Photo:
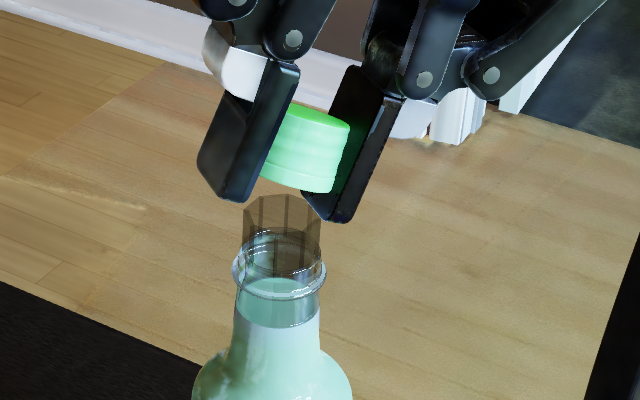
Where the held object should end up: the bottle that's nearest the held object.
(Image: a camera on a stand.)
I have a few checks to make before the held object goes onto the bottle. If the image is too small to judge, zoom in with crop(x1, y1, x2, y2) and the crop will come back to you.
crop(210, 110, 400, 300)
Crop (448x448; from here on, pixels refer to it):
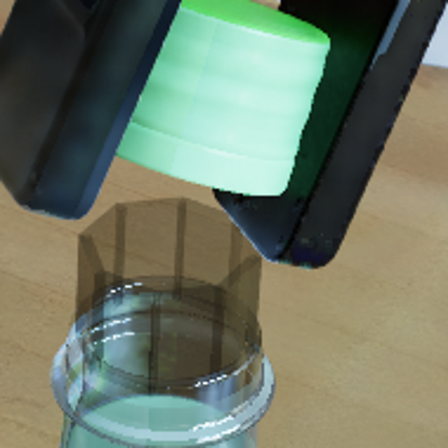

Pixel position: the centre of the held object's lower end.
(172, 156)

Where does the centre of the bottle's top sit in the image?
(170, 246)

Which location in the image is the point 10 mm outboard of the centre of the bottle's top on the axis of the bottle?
(174, 170)

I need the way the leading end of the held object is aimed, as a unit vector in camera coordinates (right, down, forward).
[-0.30, 0.94, 0.16]

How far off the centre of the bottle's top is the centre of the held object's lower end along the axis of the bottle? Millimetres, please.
11.9 mm

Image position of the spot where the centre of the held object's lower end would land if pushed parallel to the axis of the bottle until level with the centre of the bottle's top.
(167, 246)

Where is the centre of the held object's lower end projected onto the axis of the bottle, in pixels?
(175, 155)

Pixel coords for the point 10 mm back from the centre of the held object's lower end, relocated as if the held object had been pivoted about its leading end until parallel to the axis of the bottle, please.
(176, 77)

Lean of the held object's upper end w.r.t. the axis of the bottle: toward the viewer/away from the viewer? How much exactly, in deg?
away, 23°

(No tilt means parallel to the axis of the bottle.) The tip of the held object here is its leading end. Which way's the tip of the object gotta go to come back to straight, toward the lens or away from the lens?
Away

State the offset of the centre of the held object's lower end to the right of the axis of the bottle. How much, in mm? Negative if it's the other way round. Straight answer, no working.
-0.3

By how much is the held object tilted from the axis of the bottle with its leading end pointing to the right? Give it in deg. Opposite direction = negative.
-14
